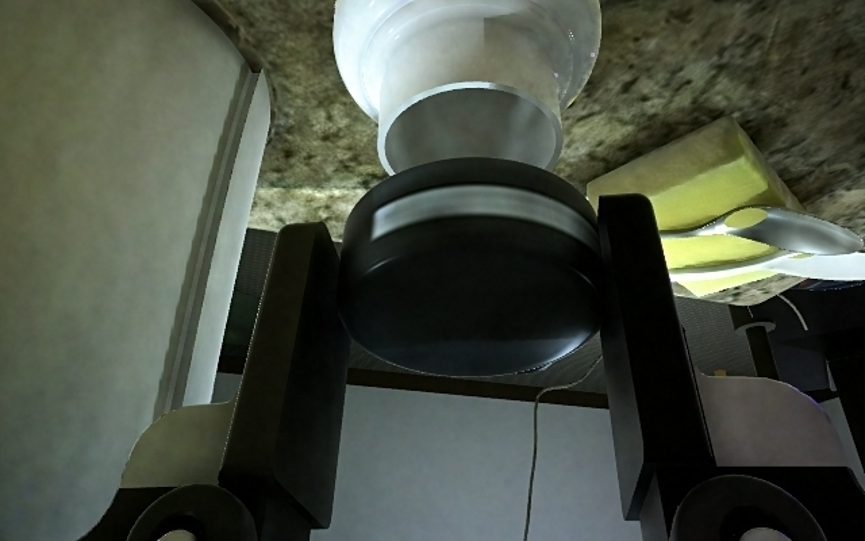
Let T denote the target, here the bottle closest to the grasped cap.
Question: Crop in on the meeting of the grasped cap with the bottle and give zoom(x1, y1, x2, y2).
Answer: zoom(270, 20, 680, 430)
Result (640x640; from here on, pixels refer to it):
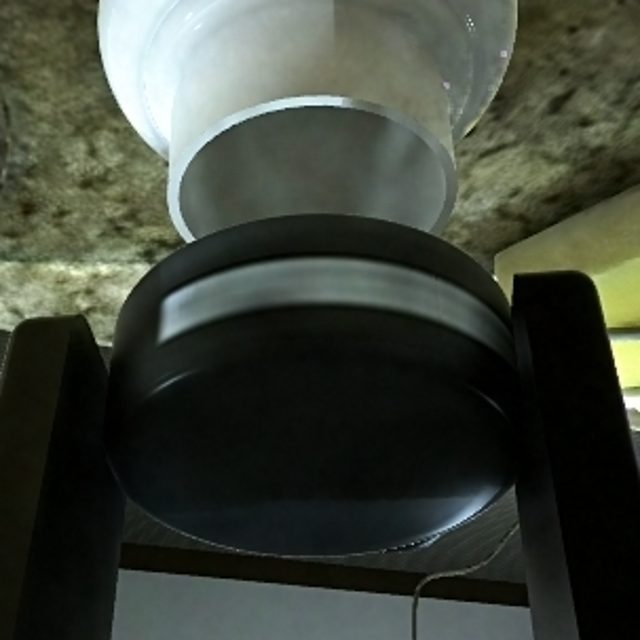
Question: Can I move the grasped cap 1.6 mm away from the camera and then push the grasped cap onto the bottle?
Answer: No. That move goes the wrong way. Tilt the grasped cap's rear end 7 degrees away from the camera, pivoting on its leading end. Shift the grasped cap 1.6 mm towards the camera. Then push it straight on.
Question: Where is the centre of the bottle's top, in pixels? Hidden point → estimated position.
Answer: (311, 203)
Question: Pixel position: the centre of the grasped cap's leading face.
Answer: (312, 352)
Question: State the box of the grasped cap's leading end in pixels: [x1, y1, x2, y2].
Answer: [114, 210, 513, 453]
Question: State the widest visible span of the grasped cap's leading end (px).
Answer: 399
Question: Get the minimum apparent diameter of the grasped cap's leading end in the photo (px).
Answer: 244
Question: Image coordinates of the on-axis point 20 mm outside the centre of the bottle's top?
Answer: (317, 361)
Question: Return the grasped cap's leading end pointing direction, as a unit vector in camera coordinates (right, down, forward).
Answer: [0.01, -0.82, 0.57]
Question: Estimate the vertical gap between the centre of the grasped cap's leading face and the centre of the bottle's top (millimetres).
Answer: 18.1
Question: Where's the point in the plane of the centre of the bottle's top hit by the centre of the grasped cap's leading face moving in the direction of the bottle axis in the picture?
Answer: (307, 212)
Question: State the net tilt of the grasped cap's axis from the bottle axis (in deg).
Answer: 7
